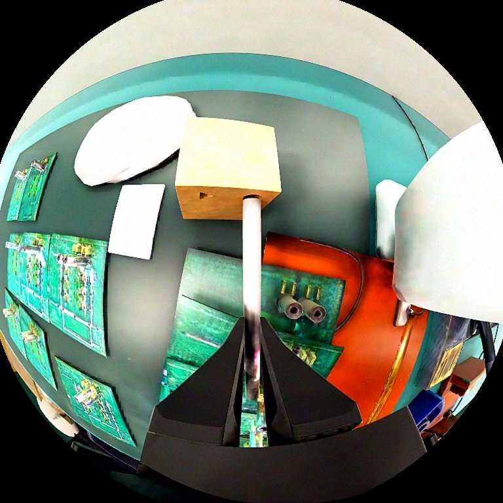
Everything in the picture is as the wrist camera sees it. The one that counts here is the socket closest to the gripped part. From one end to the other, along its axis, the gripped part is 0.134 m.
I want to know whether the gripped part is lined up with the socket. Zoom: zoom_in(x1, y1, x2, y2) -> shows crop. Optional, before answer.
zoom_in(200, 160, 300, 260)
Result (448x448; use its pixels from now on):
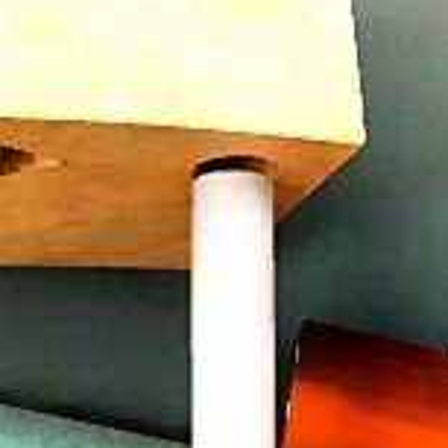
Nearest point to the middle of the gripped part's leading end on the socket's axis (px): [236, 180]
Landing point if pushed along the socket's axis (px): [232, 172]
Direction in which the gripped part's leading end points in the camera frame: [0.00, -1.00, -0.04]
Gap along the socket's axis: 1.0 mm
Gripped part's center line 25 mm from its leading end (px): [233, 379]
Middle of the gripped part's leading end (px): [232, 179]

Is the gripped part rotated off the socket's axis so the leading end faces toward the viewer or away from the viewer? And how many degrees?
Toward, 8°

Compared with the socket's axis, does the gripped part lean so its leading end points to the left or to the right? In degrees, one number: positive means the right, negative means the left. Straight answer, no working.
2

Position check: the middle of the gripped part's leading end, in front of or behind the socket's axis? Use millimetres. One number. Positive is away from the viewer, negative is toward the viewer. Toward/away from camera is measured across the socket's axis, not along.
-0.5
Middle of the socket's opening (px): [235, 173]
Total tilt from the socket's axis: 8°
